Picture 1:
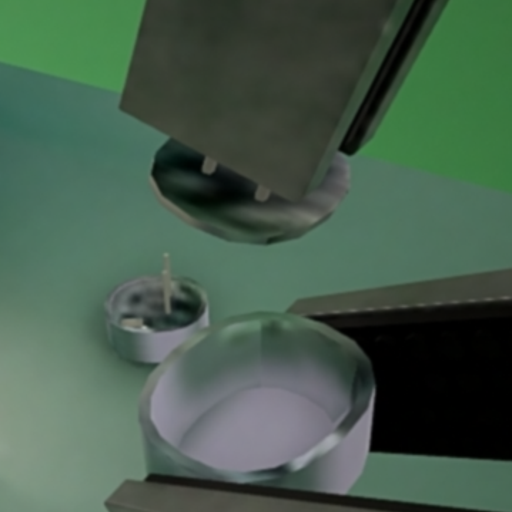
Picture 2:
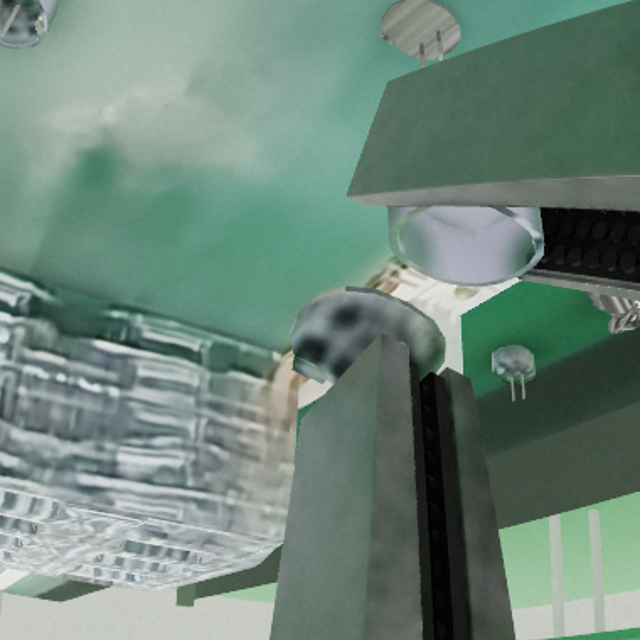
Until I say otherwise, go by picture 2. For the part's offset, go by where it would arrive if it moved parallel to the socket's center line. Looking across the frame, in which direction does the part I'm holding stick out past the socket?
To the left.
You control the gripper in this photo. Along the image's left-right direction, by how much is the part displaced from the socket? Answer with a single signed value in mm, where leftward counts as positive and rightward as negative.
+16 mm
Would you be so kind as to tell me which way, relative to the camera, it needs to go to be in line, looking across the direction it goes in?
Away from the camera
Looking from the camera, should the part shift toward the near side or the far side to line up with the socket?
Far side
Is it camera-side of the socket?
Yes.
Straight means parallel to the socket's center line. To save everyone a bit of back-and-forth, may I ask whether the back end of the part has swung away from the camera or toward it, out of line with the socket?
Toward
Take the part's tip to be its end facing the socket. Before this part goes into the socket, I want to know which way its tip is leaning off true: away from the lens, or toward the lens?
Away from the lens
